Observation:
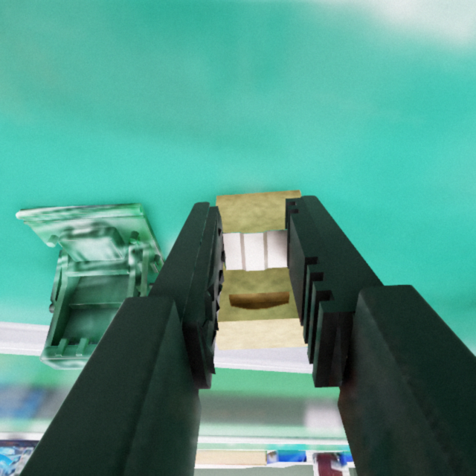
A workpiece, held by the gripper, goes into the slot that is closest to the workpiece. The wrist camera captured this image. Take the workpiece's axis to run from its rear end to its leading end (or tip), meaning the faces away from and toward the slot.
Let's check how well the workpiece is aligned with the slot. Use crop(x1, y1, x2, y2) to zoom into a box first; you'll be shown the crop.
crop(200, 220, 340, 360)
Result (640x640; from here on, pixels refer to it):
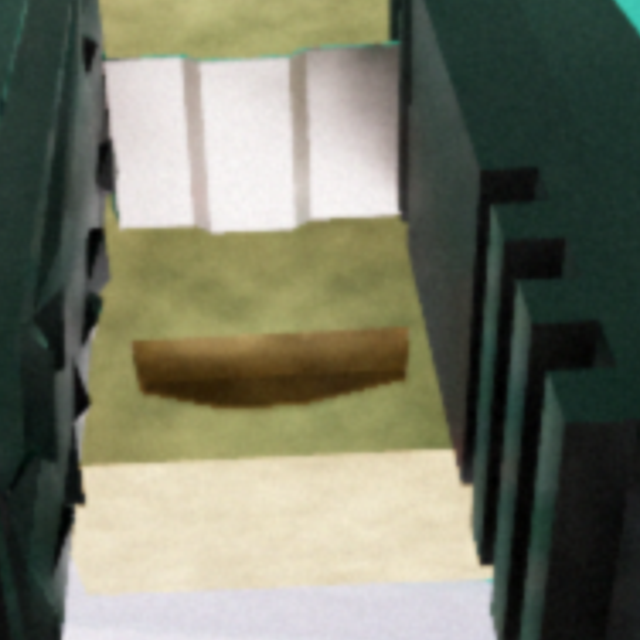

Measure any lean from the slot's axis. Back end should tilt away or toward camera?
toward

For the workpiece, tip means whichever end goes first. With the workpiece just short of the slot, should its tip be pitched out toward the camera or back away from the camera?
Back away from the camera

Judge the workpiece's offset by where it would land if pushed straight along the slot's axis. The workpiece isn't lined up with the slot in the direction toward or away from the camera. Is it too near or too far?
Too near

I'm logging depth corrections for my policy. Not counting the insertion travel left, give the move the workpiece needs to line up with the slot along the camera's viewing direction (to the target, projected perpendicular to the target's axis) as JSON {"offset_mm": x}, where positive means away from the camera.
{"offset_mm": 1.7}
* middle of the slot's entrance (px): [271, 369]
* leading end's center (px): [265, 216]
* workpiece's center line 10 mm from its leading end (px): [257, 51]
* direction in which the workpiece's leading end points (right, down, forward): [0.07, 0.91, 0.41]
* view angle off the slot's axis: 28.2°
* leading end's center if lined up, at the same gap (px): [262, 191]
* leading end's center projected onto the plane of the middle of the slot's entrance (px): [274, 391]
